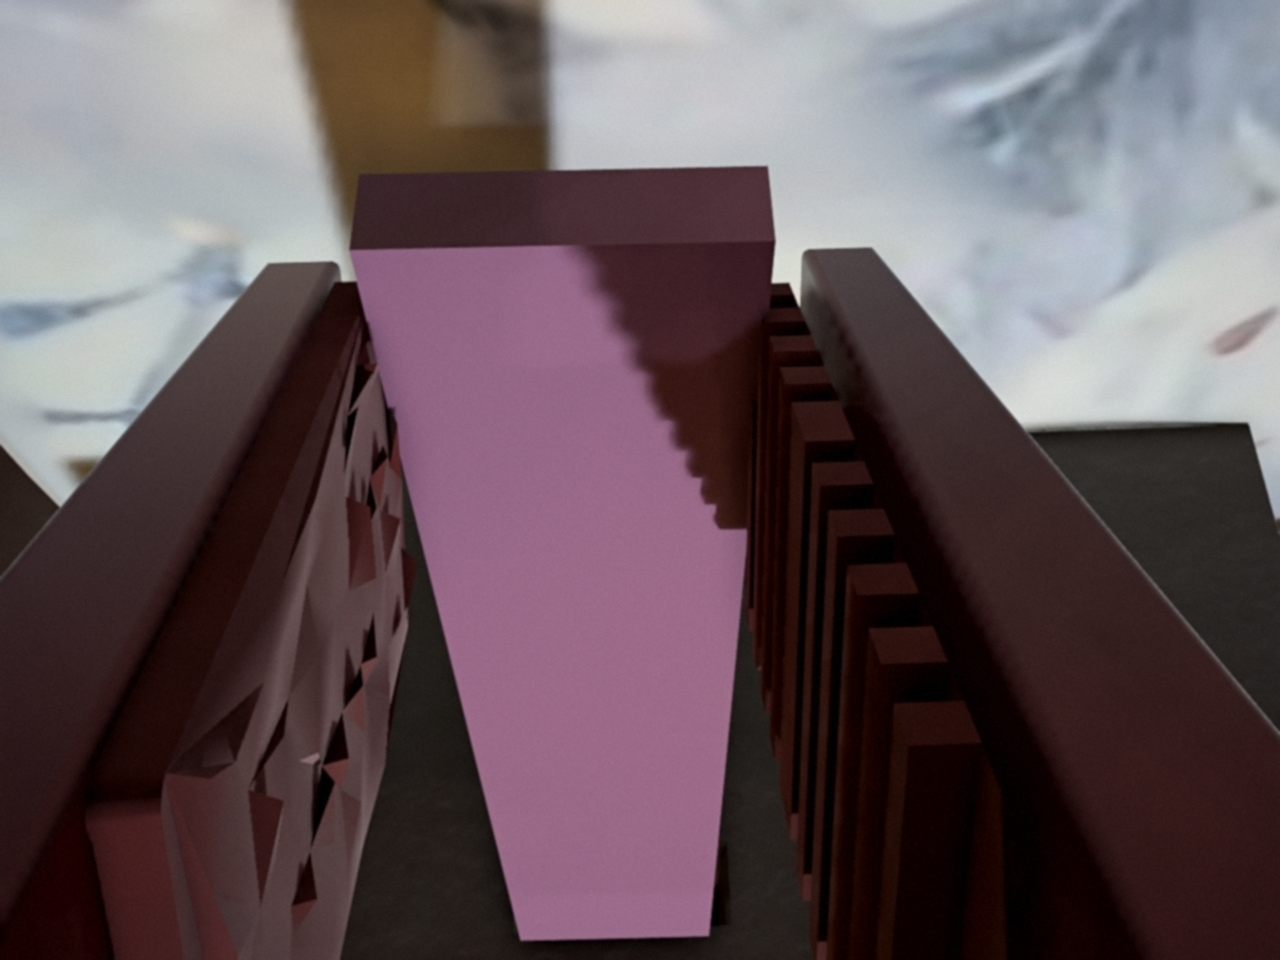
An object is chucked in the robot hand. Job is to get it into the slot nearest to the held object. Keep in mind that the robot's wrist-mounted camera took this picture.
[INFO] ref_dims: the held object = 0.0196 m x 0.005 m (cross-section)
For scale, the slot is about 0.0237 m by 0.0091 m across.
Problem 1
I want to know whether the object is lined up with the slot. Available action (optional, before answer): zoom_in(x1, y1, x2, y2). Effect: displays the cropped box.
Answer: zoom_in(410, 480, 890, 960)
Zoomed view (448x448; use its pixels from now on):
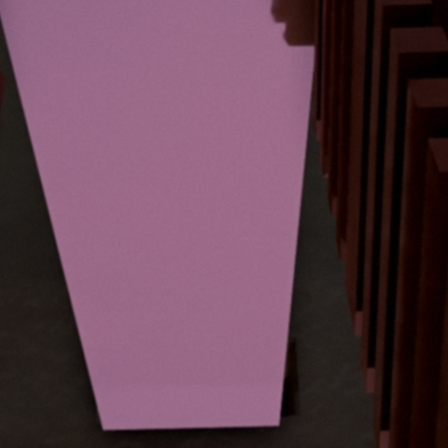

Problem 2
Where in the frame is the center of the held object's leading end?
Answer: [190, 405]

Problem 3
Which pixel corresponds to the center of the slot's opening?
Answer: [197, 379]

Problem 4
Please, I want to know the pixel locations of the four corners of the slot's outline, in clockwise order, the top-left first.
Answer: [97, 344], [295, 337], [300, 415], [97, 423]

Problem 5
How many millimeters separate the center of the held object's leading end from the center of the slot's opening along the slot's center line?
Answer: Hard to tell from nearly end-on: about 0 to 17 mm. A side view would settle it.

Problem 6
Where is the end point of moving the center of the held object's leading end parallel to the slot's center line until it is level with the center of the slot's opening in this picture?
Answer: [191, 414]

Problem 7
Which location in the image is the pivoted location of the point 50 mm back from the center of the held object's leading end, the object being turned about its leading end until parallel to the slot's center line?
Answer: [182, 282]

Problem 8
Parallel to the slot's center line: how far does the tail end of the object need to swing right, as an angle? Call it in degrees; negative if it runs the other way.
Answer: 1

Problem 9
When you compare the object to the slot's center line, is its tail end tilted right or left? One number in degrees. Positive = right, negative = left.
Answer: -1

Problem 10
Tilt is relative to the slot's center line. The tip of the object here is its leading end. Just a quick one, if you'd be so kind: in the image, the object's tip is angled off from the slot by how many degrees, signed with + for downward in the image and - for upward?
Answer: +7°

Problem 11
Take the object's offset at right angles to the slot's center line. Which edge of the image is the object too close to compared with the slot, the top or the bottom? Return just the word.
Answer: bottom

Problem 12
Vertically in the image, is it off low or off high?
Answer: Low

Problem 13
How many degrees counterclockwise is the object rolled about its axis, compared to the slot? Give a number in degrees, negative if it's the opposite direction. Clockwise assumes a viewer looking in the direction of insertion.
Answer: -1
